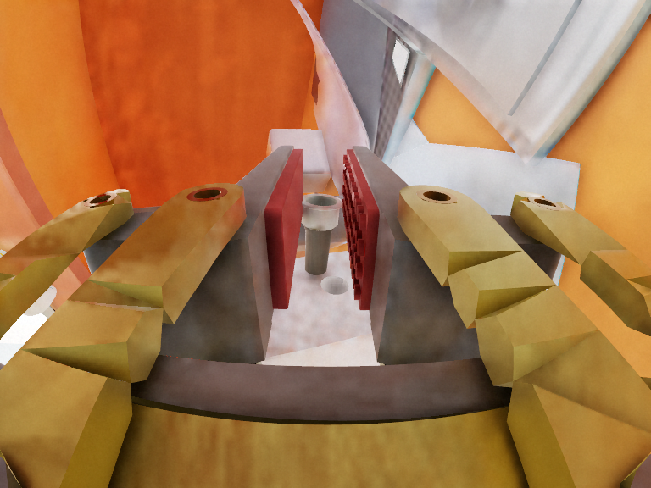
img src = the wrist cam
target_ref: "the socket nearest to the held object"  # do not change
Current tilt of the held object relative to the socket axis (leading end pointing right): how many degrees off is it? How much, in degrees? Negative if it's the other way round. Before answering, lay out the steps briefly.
Leading end at (315, 270)
20 mm back along its center line: (319, 220)
If it were straight, that would be at (320, 223)
The difference has a component of 2.0 px left
At about 2.93 px/mm, that's 2.0 / 2.93 = 0.7 mm
Its rear end leans asin(0.7 / 20) = 2° that way, so its leading end points right
Answer: 2
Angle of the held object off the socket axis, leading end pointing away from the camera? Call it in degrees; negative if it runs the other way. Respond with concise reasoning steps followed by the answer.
If it were straight, the held object would be seen about 52° from end-on
It's seen about 59° from end-on
Its rear end leans 59 - 52 = 7° farther from the camera, so its leading end points closer to the camera
Answer: -7
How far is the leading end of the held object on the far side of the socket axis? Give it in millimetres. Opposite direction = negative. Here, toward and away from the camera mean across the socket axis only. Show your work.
Leading end at (315, 270), socket at (334, 285)
Gap along the axis ≈ 1.1 mm
Pushed straight in, it lands at (315, 272)
Its miss has a component of 9.8 px farther from the camera
Scale that way ≈ 1.72 px/mm
Offset = 9.8 / 1.72 = 5.7 mm
Answer: 5.7
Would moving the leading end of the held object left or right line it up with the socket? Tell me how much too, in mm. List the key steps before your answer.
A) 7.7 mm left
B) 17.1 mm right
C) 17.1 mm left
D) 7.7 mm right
Leading end at (315, 270), socket at (334, 285)
Gap along the axis ≈ 1.1 mm
Pushed straight in, it lands at (315, 272)
Its miss has a component of 21.0 px left
Scale that way ≈ 2.72 px/mm
Offset = 21.0 / 2.72 = 7.7 mm
Answer: D
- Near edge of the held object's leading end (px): (314, 276)
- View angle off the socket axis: 50 deg
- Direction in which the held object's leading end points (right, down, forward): [-0.08, 0.89, 0.45]
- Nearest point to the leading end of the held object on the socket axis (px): (335, 282)
